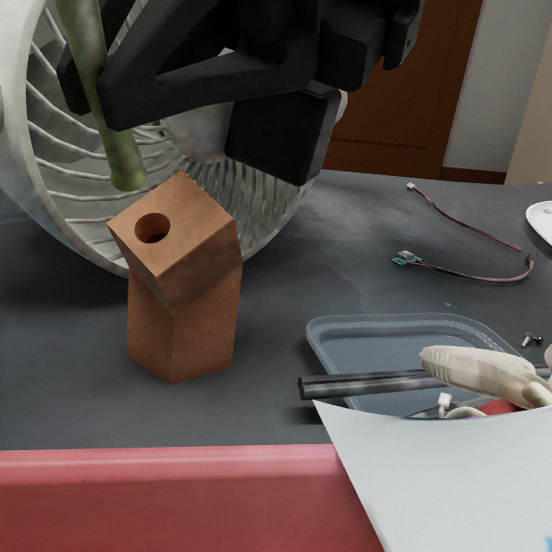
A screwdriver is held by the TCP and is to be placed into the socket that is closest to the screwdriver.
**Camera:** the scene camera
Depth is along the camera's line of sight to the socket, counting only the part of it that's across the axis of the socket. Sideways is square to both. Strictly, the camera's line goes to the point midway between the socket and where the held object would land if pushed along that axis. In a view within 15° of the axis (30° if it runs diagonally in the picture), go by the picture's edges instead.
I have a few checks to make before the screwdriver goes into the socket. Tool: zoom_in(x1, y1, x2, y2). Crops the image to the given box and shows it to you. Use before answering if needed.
zoom_in(60, 100, 210, 250)
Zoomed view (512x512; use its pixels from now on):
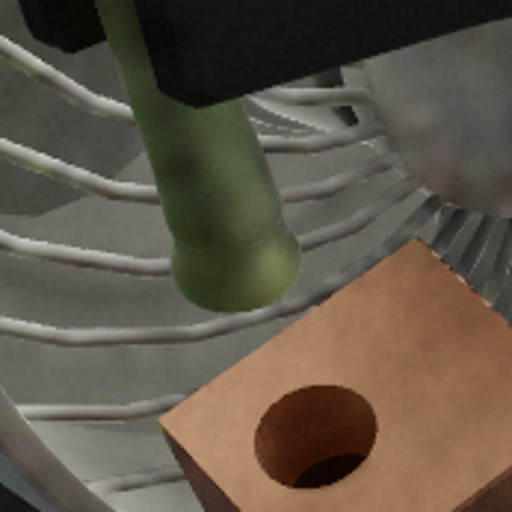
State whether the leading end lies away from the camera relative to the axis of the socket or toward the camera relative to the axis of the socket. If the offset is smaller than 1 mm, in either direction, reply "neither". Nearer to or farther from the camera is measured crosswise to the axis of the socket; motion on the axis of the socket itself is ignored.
away
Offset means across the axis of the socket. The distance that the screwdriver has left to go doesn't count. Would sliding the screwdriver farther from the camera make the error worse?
Yes
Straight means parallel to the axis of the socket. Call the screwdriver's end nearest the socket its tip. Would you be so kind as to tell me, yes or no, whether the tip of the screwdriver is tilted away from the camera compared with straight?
No
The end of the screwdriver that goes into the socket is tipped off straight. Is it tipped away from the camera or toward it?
toward
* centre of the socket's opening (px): (316, 436)
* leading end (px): (243, 277)
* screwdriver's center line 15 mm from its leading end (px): (208, 154)
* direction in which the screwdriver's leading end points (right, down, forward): [0.00, 0.54, 0.84]
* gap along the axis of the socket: 22 mm
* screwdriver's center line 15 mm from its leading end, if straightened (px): (196, 166)
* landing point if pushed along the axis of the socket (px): (301, 412)
